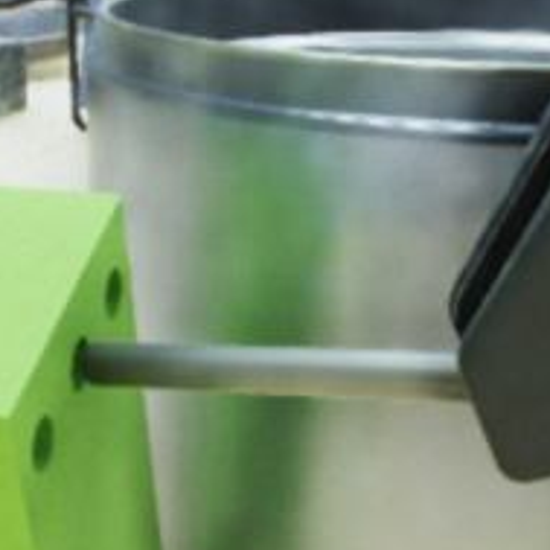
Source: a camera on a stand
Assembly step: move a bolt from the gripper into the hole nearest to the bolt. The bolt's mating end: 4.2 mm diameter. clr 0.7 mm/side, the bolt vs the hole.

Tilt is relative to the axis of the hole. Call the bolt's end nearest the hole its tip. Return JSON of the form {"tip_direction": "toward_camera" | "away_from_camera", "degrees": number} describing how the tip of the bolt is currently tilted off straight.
{"tip_direction": "away_from_camera", "degrees": 13}
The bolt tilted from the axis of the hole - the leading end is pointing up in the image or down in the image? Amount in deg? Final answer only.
Down, 4°
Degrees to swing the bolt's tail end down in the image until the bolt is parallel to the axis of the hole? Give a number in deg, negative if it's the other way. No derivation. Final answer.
4
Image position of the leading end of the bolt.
(86, 363)
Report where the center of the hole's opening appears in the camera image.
(80, 364)
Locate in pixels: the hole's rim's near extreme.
(71, 363)
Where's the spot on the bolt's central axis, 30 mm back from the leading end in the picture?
(385, 374)
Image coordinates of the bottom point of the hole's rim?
(77, 393)
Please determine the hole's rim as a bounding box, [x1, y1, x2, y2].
[71, 335, 89, 393]
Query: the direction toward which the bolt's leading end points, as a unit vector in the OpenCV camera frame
[-0.87, 0.01, 0.49]
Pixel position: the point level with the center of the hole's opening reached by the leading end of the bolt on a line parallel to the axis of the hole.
(79, 363)
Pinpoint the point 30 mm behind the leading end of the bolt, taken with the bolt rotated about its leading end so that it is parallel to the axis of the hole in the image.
(399, 397)
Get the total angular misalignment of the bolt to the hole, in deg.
14°
